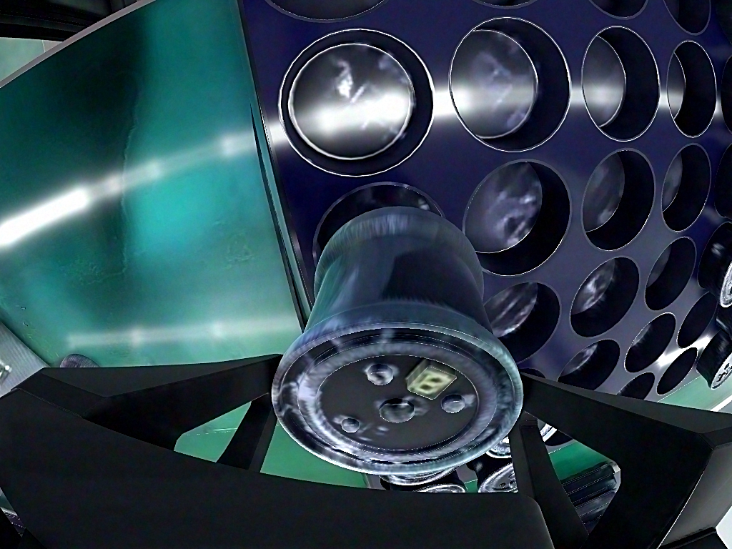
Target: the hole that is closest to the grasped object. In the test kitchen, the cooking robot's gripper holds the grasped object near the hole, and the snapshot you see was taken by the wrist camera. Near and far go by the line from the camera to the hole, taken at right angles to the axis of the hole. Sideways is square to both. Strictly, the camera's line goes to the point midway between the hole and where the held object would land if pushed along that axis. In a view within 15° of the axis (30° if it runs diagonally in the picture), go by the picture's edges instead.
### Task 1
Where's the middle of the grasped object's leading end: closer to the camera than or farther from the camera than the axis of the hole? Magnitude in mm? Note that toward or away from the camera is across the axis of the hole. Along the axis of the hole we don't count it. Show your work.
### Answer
Leading end at [399, 281], hole at [383, 248]
Gap along the axis ≈ 44.9 mm
Pushed straight in, it lands at [382, 242]
Its miss has a component of 5.8 px closer to the camera
Scale that way ≈ 1.67 px/mm
Offset = 5.8 / 1.67 = 3.5 mm
So: Closer, 3.5 mm
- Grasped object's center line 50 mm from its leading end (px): [398, 364]
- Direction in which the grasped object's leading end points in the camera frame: [0.08, -0.52, 0.85]
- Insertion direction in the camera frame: [-0.12, -0.46, 0.88]
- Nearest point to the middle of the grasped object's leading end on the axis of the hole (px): [399, 288]
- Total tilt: 12°
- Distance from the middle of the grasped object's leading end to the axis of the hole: 3.6 mm
